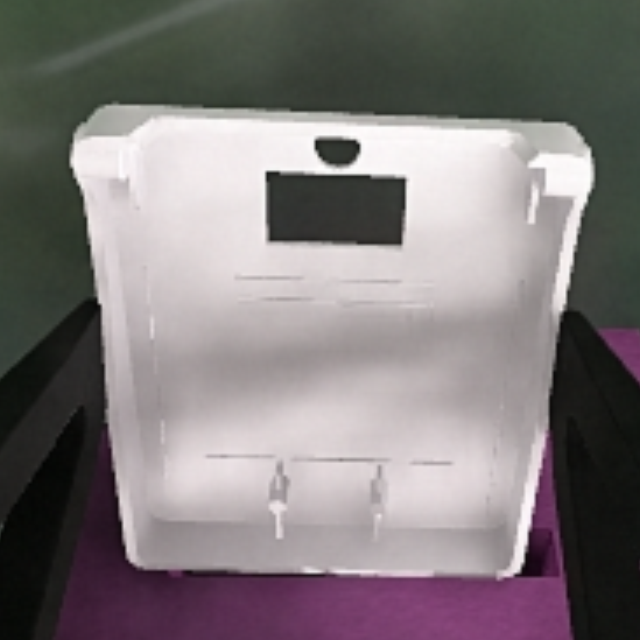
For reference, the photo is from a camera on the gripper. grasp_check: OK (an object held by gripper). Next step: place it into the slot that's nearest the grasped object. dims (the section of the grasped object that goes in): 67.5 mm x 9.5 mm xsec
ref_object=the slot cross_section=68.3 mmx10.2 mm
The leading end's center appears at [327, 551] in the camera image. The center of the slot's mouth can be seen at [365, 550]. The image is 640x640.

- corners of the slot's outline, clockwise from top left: [178, 525], [551, 527], [561, 577], [167, 575]
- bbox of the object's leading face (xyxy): [133, 522, 515, 580]
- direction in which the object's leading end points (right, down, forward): [-0.05, 0.87, 0.48]
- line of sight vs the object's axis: 35.1°
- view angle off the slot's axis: 39.0°
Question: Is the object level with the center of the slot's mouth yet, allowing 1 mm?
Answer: yes
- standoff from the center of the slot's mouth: 1 mm
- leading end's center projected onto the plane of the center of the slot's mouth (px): [327, 554]
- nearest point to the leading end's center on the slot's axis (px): [366, 547]
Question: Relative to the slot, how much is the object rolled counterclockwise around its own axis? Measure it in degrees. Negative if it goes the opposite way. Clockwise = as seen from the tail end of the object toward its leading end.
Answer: -0.4
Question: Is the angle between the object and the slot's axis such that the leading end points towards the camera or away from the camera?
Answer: away
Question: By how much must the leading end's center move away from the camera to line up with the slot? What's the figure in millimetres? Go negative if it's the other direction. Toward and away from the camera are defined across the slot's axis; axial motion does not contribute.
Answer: 1
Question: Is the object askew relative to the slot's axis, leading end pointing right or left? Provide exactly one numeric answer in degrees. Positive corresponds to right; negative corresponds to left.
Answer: -1.0
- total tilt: 4.0°
